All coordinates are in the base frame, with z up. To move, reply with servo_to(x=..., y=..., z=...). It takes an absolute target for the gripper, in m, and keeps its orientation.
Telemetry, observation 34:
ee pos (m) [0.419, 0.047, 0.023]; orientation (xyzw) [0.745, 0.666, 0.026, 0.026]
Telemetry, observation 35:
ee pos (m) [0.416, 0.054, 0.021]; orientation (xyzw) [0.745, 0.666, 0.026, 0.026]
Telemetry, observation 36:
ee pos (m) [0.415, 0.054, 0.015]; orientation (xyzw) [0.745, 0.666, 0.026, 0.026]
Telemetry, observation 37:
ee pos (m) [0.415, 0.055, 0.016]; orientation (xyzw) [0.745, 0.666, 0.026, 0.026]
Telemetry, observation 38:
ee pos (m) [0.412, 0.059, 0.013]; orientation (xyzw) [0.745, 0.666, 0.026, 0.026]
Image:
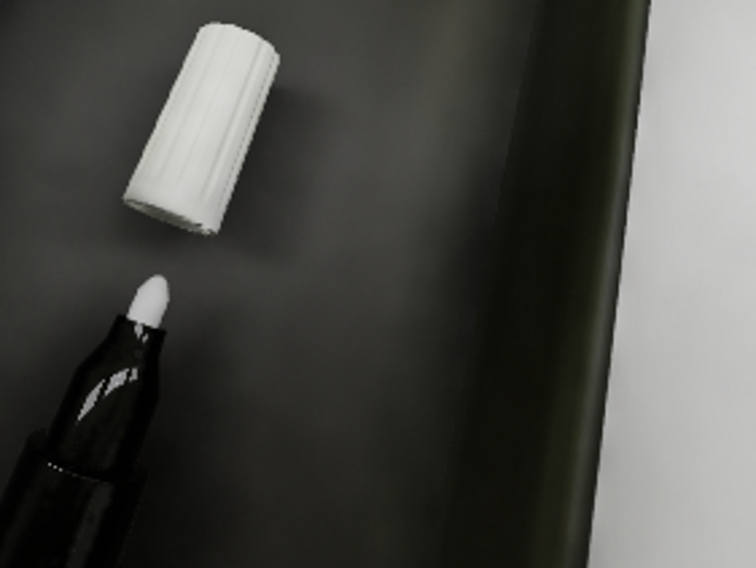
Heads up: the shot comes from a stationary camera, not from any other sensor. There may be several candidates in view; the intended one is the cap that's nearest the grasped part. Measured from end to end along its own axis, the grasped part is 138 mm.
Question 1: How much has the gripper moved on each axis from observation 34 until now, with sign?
[-0.007, 0.012, -0.010]

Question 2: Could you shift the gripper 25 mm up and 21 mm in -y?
servo_to(x=0.412, y=0.038, z=0.038)
